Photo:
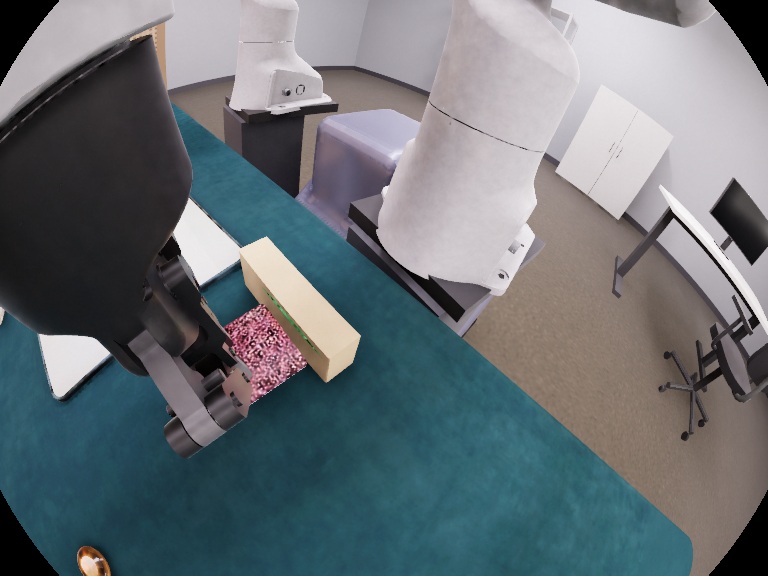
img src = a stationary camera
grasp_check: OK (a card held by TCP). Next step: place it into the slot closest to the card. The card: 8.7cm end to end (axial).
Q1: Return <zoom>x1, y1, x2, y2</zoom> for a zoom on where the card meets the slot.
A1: <zoom>220, 270, 360, 410</zoom>
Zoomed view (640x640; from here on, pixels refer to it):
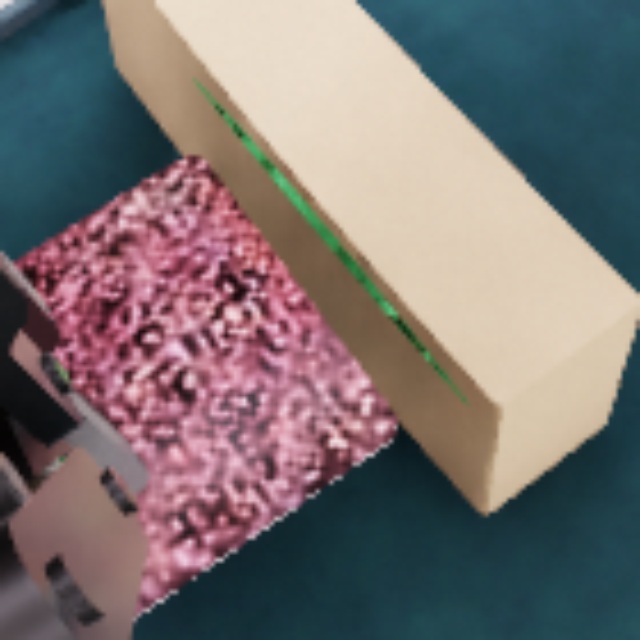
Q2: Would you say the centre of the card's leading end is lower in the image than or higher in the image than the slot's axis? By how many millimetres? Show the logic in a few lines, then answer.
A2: Leading end at (292, 279), slot at (316, 223)
Gap along the axis ≈ 7.7 mm
Pushed straight in, it lands at (334, 252)
Its miss has a component of 34.2 px down in the image
Scale that way ≈ 6.81 px/mm
Offset = 34.2 / 6.81 = 5.0 mm
=> 5.0 mm lower
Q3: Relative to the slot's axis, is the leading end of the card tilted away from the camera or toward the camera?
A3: Toward
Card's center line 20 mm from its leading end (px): (179, 353)
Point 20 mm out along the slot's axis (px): (204, 293)
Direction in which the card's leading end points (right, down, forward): [0.73, -0.49, 0.48]
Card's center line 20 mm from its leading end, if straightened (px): (179, 351)
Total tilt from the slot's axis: 6°
